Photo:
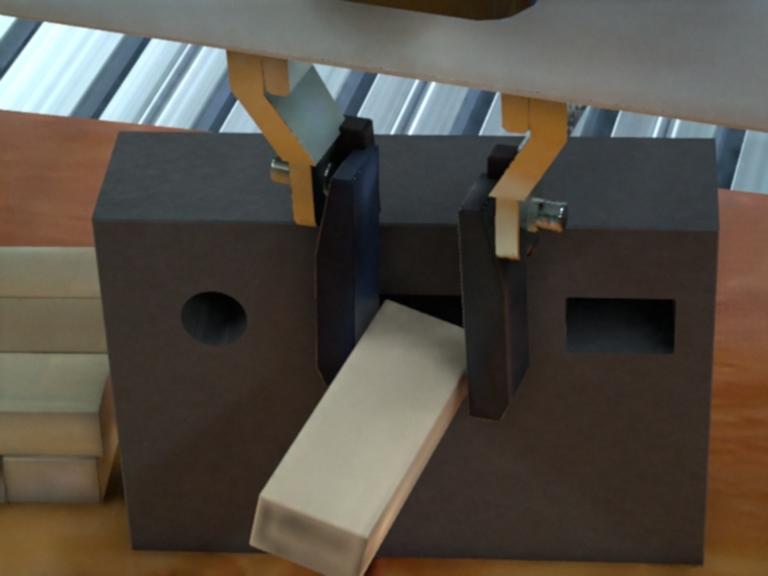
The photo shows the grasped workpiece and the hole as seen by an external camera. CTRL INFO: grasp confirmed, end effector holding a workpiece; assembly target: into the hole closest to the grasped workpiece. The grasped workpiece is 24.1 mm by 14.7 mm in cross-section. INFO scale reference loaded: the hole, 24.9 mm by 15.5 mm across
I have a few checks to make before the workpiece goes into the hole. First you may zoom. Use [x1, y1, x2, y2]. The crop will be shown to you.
[200, 186, 590, 576]
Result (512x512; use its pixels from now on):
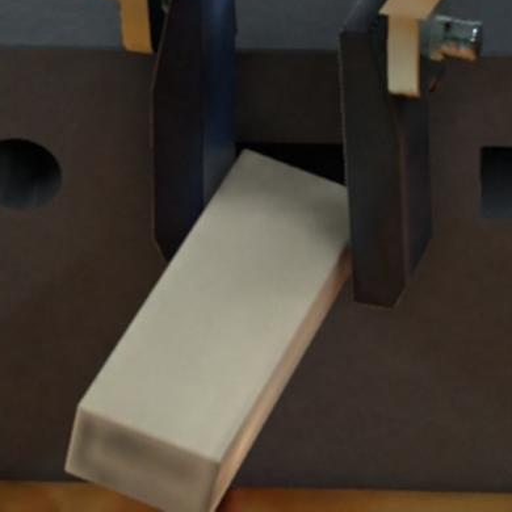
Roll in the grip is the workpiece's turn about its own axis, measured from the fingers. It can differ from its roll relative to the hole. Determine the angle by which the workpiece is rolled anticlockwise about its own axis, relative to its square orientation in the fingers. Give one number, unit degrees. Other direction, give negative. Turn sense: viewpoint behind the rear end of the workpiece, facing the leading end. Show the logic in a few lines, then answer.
Across its leading end, its midline runs from [236, 179] to [366, 228]
Square in the fingers, that would run from [235, 193] to [367, 214]
So it's rolled about 14° clockwise
Final answer: -14
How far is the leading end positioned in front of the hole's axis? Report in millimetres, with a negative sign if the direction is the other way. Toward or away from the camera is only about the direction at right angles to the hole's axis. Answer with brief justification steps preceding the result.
Leading end at [301, 204], hole at [283, 178]
Gap along the axis ≈ 8.5 mm
Pushed straight in, it lands at [304, 175]
Its miss has a component of 6.0 px toward the viewer
Scale that way ≈ 4.65 px/mm
Offset = 6.0 / 4.65 = 1.3 mm
Final answer: 1.3
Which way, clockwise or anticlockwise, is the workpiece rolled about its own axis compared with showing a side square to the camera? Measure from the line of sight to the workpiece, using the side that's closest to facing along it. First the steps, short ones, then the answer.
Across its leading end, its midline runs from [236, 179] to [366, 228]
Square to the camera, that would run from [241, 167] to [360, 240]
So it's rolled about 13° anticlockwise
Final answer: Anticlockwise
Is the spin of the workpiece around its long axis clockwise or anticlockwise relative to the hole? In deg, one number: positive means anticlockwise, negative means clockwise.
-13
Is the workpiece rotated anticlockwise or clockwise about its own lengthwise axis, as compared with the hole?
Clockwise
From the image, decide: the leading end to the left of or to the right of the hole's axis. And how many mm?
3.6 mm right
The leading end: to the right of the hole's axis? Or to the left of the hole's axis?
Right
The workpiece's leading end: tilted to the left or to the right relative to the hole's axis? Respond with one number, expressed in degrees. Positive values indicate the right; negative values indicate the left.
15
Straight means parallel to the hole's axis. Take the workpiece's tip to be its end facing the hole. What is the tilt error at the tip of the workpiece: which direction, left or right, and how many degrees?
Right, 15°
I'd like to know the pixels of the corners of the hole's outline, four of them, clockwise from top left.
[210, 141], [353, 143], [355, 216], [213, 213]
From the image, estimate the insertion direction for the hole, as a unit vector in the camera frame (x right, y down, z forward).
[0.08, -0.57, 0.82]
